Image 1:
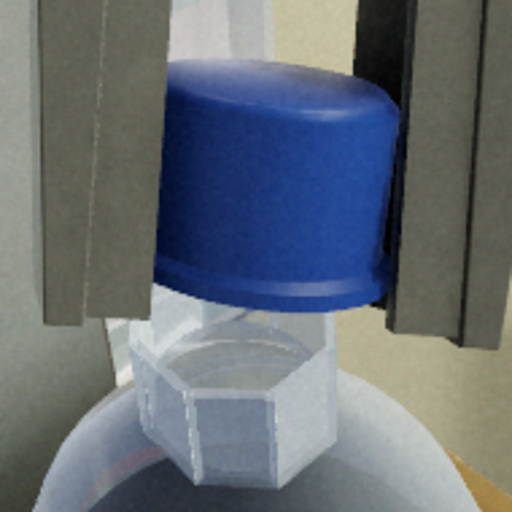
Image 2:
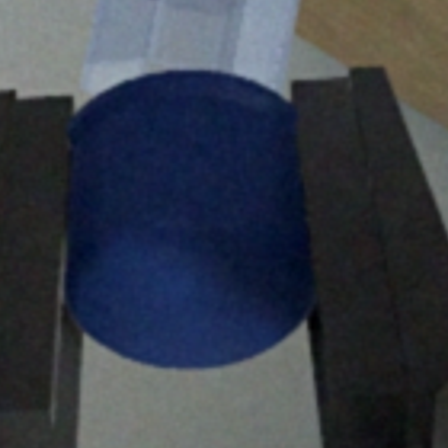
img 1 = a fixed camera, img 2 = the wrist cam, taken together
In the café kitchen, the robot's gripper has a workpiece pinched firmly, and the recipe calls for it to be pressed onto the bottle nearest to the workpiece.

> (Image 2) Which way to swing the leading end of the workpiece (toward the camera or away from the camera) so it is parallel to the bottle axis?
Toward

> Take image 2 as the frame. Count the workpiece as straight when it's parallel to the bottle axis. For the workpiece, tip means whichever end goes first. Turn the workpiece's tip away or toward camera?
toward

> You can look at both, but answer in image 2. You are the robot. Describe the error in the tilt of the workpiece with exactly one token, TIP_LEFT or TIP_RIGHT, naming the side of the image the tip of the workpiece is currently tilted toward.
TIP_LEFT

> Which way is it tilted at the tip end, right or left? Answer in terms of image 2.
left

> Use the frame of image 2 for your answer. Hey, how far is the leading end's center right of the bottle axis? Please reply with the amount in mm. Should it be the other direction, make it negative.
2.9

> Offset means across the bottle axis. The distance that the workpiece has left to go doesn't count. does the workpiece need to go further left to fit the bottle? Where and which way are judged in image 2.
yes
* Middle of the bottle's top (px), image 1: (230, 313)
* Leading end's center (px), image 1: (249, 258)
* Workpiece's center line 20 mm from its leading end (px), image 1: (266, 103)
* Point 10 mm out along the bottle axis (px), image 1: (226, 261)
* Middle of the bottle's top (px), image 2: (176, 96)
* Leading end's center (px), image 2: (185, 163)
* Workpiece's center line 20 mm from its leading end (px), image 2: (190, 284)
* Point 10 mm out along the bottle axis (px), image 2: (162, 168)
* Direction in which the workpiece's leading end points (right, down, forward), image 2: [0.01, -0.73, 0.68]
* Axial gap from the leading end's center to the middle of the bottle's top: 9.1 mm
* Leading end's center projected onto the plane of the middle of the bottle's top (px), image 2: (198, 98)
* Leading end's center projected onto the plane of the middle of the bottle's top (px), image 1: (252, 306)
